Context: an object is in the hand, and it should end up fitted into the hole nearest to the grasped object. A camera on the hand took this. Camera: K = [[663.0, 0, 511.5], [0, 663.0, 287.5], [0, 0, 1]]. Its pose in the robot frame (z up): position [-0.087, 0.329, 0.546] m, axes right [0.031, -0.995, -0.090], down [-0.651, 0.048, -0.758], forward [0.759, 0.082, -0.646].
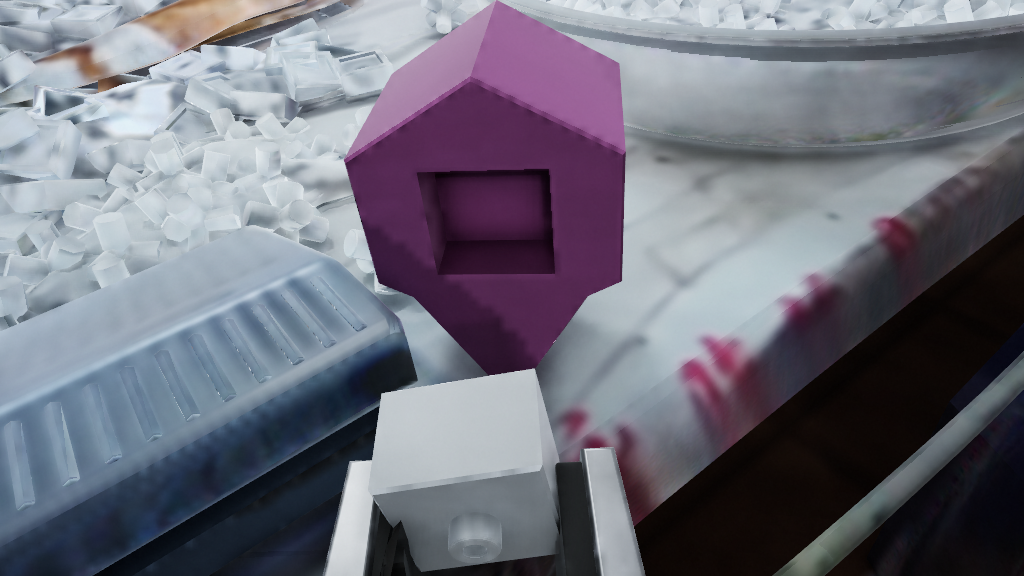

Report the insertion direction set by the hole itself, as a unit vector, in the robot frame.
[1.00, -0.06, 0.00]

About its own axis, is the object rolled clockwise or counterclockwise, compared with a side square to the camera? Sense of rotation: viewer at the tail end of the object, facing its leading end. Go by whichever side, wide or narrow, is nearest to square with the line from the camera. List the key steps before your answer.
Across its leading end, its midline runs from (405, 436) to (547, 414)
Square to the camera, that would run from (402, 425) to (548, 425)
So it's rolled about 14° counterclockwise
=> counterclockwise

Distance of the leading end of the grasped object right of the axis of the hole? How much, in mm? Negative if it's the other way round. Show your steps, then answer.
Leading end at (475, 425), hole at (489, 225)
Gap along the axis ≈ 36.0 mm
Pushed straight in, it lands at (505, 246)
Its miss has a component of 19.8 px right
Scale that way ≈ 6.22 px/mm
Offset = 19.8 / 6.22 = 3.2 mm
=> 3.2

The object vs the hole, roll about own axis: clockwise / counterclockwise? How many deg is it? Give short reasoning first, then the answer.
Across its leading end, its midline runs from (405, 436) to (547, 414)
Matched to the hole, that would run from (403, 431) to (548, 419)
So it's rolled about 6° counterclockwise
=> 6° counterclockwise

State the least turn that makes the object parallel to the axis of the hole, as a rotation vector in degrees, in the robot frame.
[0, 1, -7]

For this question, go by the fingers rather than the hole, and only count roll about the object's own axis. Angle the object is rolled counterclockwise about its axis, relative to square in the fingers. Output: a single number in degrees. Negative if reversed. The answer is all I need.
10

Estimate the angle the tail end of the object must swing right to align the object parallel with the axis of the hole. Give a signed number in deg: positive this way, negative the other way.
-7

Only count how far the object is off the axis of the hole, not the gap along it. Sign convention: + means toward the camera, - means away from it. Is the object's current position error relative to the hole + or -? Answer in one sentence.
The error is -.

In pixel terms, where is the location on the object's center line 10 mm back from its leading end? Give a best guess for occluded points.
(475, 499)

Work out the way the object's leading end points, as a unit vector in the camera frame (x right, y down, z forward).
[-0.04, -0.66, 0.75]

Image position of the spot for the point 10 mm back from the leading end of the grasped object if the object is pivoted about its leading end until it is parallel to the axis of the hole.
(463, 498)

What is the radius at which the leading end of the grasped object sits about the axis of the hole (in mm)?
4.8

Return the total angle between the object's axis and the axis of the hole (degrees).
7
